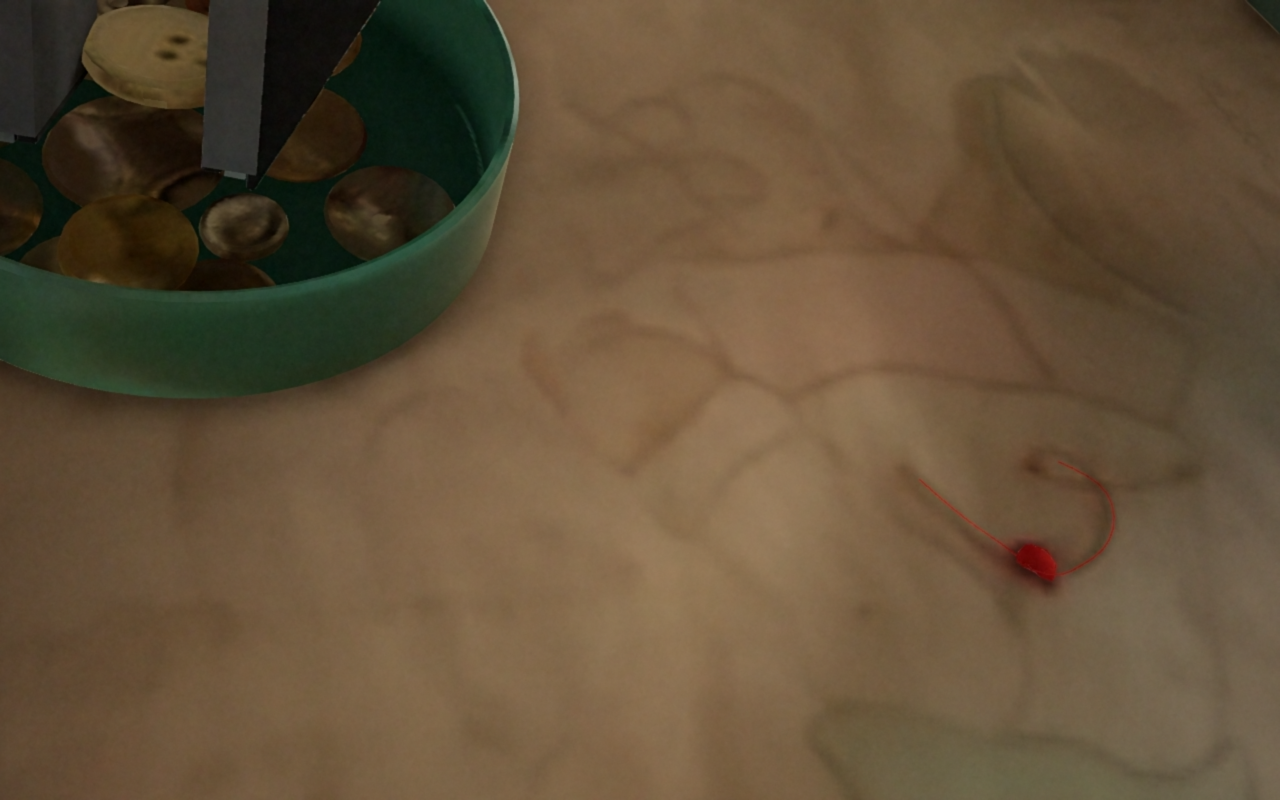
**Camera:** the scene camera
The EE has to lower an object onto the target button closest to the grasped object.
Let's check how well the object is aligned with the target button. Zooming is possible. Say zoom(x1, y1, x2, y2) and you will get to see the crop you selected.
zoom(0, 0, 440, 440)
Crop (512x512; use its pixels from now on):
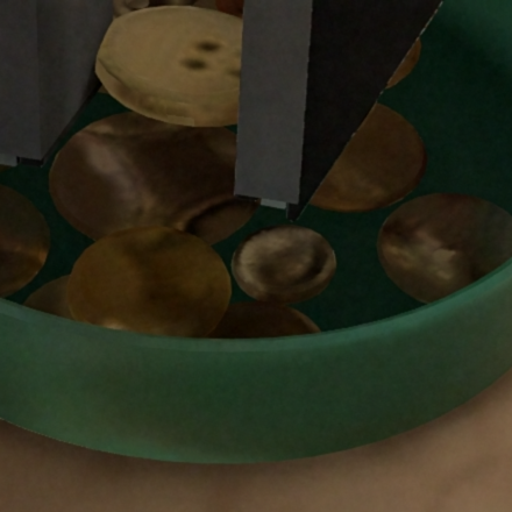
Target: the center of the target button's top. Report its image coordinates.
(157, 172)
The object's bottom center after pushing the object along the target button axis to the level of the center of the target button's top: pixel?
(198, 149)
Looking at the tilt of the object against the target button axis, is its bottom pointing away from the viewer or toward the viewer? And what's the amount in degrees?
6 deg toward
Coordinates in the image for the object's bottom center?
(193, 81)
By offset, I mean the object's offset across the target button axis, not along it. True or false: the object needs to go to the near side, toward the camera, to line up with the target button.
True
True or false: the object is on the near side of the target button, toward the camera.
False
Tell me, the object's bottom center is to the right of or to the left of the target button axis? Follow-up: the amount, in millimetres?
5 mm right
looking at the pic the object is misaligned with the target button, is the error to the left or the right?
to the right
